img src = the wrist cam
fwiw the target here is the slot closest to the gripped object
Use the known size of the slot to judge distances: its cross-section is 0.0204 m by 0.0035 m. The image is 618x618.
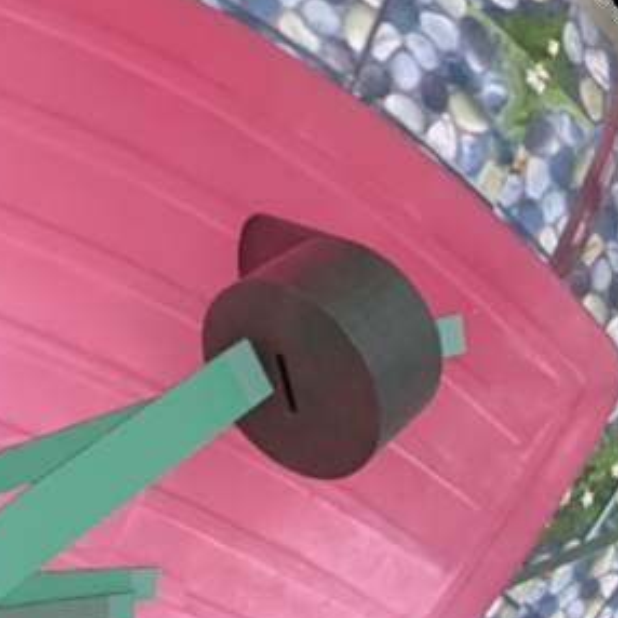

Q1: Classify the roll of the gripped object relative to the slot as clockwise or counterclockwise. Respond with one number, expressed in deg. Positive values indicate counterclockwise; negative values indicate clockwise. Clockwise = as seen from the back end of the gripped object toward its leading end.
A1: 16
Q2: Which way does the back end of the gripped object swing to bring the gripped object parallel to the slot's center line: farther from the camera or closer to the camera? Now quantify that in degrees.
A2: Farther, 1°
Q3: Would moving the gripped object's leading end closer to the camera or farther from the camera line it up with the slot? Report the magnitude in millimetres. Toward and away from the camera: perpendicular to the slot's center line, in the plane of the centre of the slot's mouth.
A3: Farther, 2.6 mm
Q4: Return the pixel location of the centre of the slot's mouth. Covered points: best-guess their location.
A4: (286, 383)
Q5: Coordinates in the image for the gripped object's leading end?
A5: (258, 365)
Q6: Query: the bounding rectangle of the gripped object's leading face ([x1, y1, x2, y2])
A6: [243, 338, 273, 392]
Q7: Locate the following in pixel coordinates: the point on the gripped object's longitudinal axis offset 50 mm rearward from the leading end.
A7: (164, 433)
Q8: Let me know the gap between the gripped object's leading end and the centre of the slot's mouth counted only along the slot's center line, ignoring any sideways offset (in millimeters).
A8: 8.4 mm
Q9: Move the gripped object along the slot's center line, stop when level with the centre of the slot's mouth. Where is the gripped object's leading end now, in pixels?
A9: (272, 355)
